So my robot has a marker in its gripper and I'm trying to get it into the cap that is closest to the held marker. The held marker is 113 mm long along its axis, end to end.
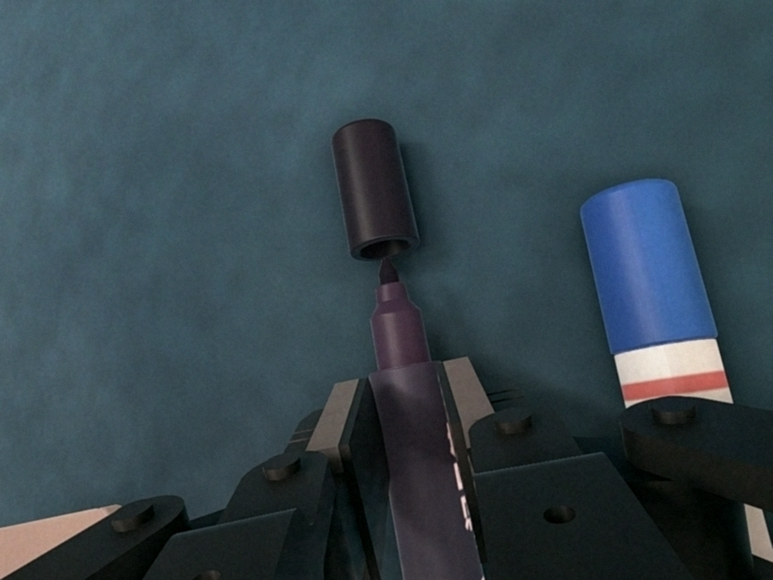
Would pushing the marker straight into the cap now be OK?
No. Swing the marker's rear end 4 degrees towards the camera, pivoting on its leading end. Shift the marker 7.8 mm away from the camera. Then push it straight in.
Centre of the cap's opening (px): x=384, y=249
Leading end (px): x=385, y=258
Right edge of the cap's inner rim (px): x=410, y=244
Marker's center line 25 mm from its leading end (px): x=404, y=365
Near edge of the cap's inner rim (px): x=383, y=240
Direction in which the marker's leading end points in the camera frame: [-0.17, -0.97, 0.19]
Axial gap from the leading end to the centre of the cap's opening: 4.9 mm
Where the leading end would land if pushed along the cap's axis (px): x=381, y=239
